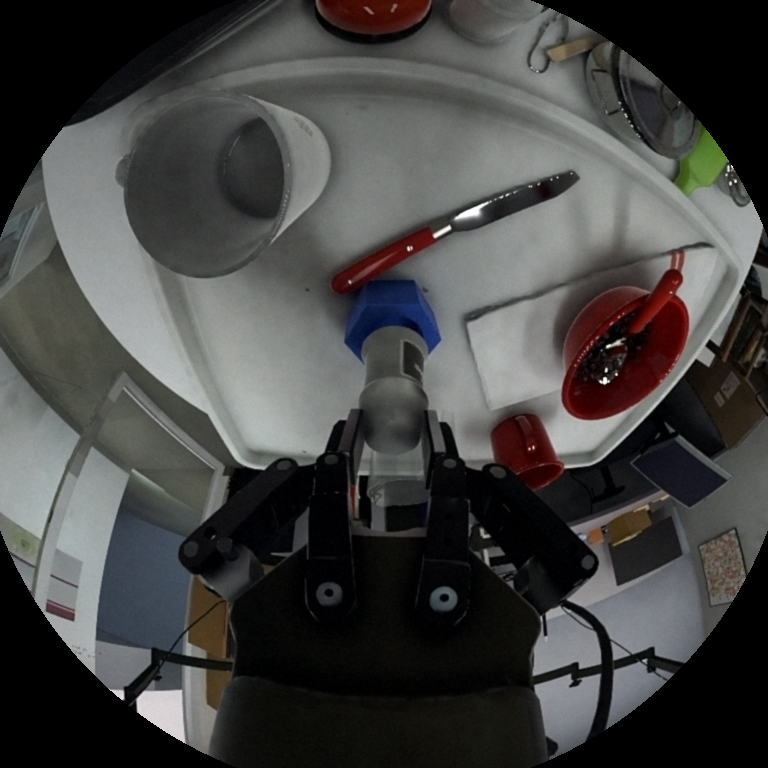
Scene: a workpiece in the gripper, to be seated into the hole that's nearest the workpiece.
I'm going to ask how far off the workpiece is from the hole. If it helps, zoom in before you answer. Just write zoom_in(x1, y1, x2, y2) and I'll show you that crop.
zoom_in(320, 250, 560, 490)
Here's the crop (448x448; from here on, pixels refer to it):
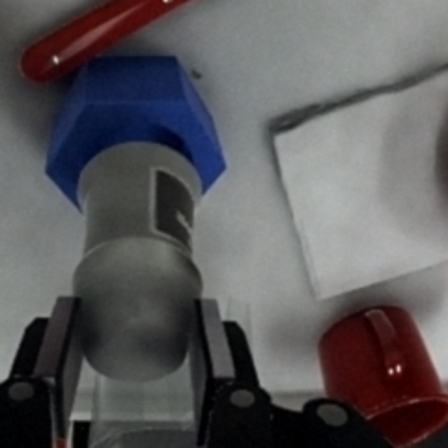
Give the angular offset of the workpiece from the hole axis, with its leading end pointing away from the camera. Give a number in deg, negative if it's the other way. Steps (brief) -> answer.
If it were straight, the workpiece would be seen about 41° from end-on
It's seen about 39° from end-on
Its rear end leans 41 - 39 = 2° nearer to the camera, so its leading end points further from the camera
So: +2
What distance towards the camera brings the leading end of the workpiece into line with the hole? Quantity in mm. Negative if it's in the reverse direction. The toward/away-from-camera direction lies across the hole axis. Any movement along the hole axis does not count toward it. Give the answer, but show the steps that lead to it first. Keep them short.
Leading end at (139, 192), hole at (136, 170)
Gap along the axis ≈ 18.8 mm
Pushed straight in, it lands at (137, 160)
Its miss has a component of 9.8 px nearer to the camera
Scale that way ≈ 2.04 px/mm
Offset = 9.8 / 2.04 = 4.8 mm
So: -4.8
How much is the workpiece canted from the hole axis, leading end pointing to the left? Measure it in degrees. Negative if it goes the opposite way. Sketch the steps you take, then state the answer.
Leading end at (139, 192)
50 mm back along its center line: (136, 301)
If it were straight, that would be at (147, 303)
The difference has a component of 10.8 px to the left
At about 3.44 px/mm, that's 10.8 / 3.44 = 3.1 mm
Its rear end leans asin(3.1 / 50) = 4° that way, so its leading end points to the right
So: -4
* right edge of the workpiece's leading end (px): (201, 190)
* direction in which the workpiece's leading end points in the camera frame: [0.05, -0.71, 0.70]
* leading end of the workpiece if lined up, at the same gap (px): (138, 202)
